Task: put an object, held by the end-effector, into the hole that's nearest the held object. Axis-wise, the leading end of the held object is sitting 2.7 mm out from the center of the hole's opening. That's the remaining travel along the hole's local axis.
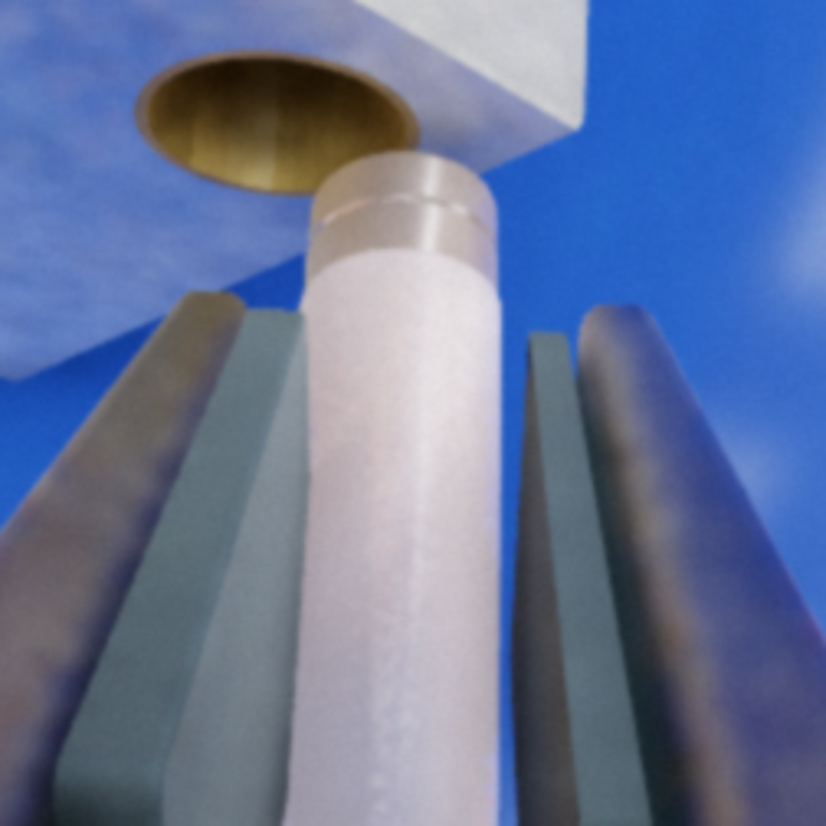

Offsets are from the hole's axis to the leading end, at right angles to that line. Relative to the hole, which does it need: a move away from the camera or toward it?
toward
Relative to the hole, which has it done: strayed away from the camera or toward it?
away
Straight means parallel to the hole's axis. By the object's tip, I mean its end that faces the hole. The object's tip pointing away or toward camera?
away
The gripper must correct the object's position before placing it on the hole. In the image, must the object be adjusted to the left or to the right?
To the left
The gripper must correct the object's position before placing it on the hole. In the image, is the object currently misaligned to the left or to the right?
To the right
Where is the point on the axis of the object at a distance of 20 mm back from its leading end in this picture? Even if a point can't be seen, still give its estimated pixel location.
[386, 469]
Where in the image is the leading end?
[404, 197]
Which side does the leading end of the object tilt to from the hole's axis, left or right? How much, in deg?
1 degree right
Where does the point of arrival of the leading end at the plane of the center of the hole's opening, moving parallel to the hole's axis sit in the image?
[407, 159]
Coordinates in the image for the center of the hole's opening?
[277, 130]
